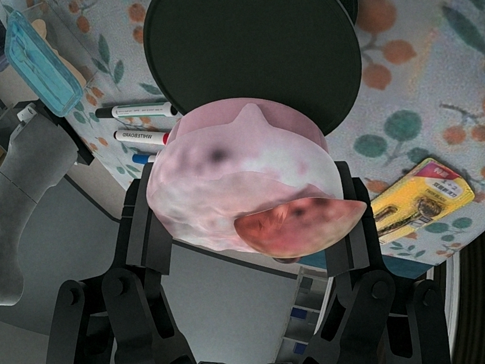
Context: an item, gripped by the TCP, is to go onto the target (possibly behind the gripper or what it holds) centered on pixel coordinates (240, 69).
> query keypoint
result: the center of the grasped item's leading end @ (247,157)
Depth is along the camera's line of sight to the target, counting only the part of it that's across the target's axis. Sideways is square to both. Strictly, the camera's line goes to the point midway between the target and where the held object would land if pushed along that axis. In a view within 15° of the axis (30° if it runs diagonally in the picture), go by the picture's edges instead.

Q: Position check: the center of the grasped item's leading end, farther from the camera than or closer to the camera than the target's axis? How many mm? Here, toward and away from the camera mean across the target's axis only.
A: farther, 22.8 mm
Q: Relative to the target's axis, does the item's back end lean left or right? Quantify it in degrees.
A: right, 16 degrees
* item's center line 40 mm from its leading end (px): (241,260)
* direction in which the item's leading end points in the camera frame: [0.05, -0.86, 0.51]
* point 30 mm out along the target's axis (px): (204,122)
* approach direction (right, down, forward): [0.34, -0.79, 0.51]
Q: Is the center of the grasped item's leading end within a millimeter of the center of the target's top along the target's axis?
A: no
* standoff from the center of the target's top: 17.4 mm
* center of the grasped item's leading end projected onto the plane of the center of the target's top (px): (260,127)
